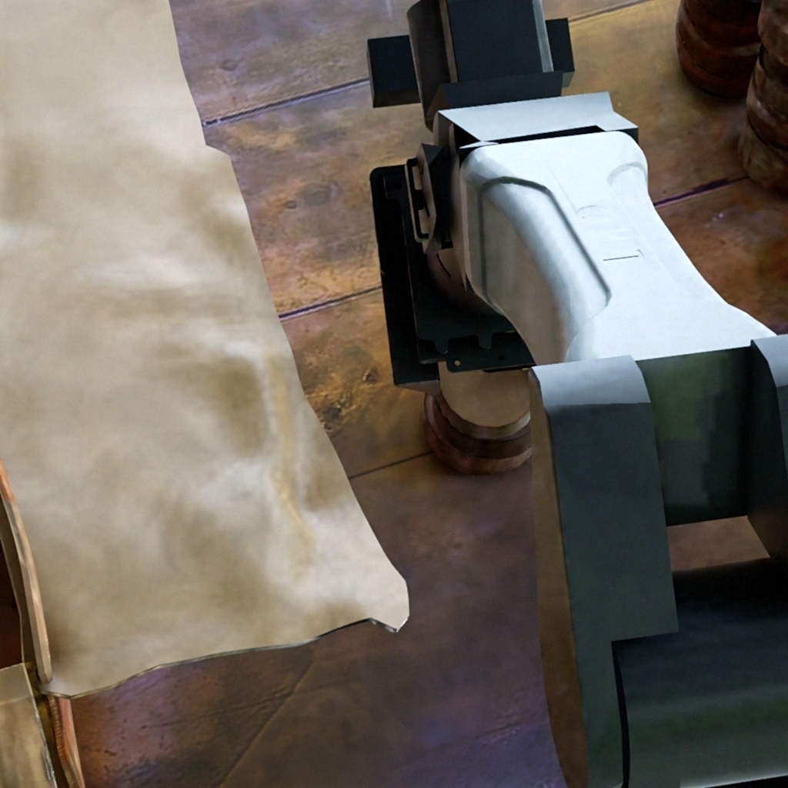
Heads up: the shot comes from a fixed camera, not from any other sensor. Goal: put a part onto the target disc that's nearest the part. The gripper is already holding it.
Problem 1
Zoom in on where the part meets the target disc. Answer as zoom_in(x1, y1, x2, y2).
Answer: zoom_in(340, 250, 590, 500)
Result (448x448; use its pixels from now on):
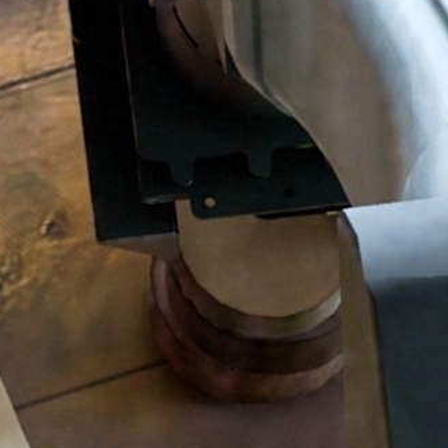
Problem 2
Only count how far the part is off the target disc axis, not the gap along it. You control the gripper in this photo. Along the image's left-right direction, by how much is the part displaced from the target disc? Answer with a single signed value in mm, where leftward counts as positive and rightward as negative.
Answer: +2.3 mm
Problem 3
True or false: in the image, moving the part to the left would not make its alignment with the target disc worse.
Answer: False
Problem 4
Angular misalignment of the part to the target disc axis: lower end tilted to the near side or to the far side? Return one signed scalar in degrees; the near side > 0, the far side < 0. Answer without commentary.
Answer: -10
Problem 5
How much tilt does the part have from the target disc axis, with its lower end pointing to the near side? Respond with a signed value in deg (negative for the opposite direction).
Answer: -10
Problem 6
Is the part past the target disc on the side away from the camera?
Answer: No
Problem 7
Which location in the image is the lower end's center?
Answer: (263, 246)
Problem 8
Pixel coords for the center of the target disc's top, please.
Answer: (272, 241)
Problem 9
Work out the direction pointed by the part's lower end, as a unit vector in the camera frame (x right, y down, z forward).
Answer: [0.00, 0.37, 0.93]
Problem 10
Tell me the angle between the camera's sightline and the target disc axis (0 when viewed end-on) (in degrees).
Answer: 33°
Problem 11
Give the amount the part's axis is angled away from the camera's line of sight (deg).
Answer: 22°
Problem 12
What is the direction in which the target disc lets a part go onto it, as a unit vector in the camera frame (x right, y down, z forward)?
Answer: [-0.02, 0.53, 0.85]
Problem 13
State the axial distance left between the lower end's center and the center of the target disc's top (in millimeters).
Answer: 7.1 mm
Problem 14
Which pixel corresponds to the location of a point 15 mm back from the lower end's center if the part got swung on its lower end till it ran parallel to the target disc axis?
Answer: (266, 218)
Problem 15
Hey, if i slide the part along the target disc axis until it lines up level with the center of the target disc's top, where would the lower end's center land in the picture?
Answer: (262, 260)
